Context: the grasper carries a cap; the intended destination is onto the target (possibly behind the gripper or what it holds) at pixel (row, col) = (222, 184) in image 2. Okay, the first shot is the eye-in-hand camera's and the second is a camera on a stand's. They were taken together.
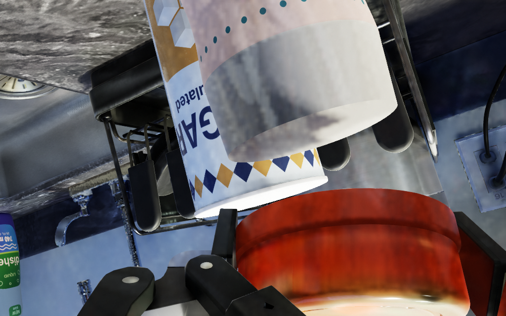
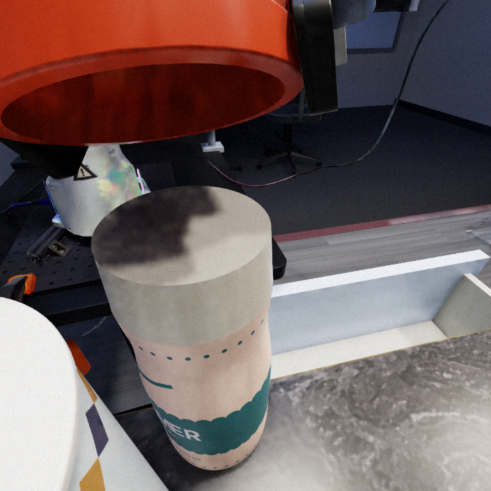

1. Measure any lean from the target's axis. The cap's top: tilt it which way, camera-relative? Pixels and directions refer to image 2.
Toward the camera.
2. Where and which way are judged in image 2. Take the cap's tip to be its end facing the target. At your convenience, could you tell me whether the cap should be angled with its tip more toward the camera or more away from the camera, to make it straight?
Away
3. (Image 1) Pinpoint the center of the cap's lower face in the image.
[340, 234]
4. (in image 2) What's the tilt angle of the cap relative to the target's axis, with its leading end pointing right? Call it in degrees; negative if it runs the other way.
3
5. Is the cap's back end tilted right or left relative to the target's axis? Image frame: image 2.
Left
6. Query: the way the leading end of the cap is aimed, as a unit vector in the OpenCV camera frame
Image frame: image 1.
[-0.01, -0.86, 0.52]
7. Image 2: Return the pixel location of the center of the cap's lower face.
[160, 117]
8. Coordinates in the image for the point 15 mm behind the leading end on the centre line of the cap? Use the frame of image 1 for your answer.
[345, 276]
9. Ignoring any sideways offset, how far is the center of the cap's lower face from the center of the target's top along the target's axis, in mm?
36.5 mm
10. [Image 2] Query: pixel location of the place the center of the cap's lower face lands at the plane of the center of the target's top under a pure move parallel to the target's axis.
[180, 230]
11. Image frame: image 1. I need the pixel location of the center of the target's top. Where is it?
[311, 135]
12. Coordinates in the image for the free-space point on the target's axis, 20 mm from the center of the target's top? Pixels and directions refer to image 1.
[327, 188]
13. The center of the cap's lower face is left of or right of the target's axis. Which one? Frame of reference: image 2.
Left
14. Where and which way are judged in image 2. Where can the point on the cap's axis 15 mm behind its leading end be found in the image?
[145, 54]
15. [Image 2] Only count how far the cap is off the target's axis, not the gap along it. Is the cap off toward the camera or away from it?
toward
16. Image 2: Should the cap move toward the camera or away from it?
away
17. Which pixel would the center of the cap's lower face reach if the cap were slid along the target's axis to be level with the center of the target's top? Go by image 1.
[311, 138]
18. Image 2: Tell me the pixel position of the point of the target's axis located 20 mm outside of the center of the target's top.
[175, 169]
